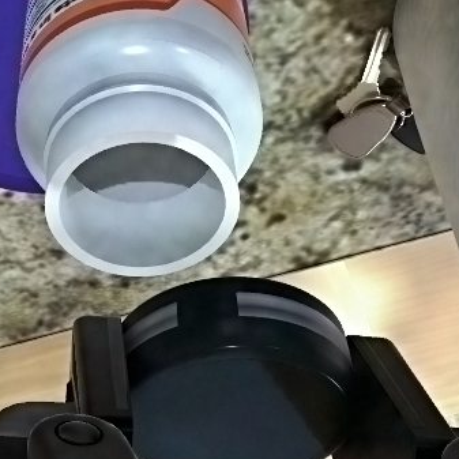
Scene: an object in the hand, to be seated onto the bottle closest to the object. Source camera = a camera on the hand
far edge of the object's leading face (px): [228, 419]
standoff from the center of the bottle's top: 31.2 mm
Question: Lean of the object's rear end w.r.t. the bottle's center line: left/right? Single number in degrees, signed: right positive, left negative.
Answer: 0
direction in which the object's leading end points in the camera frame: [0.02, -0.69, 0.72]
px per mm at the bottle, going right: 5.4
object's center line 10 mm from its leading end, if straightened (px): [232, 401]
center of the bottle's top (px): [142, 208]
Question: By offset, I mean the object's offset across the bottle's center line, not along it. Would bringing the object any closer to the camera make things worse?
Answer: No
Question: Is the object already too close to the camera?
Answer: No
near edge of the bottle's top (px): [133, 130]
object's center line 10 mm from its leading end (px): [231, 403]
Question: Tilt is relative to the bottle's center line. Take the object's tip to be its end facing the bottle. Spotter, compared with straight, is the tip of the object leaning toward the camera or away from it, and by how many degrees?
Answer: Toward the camera, 3°
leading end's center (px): [226, 353]
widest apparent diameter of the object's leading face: 236 px
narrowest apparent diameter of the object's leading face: 144 px
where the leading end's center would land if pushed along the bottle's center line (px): [212, 225]
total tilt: 3 deg
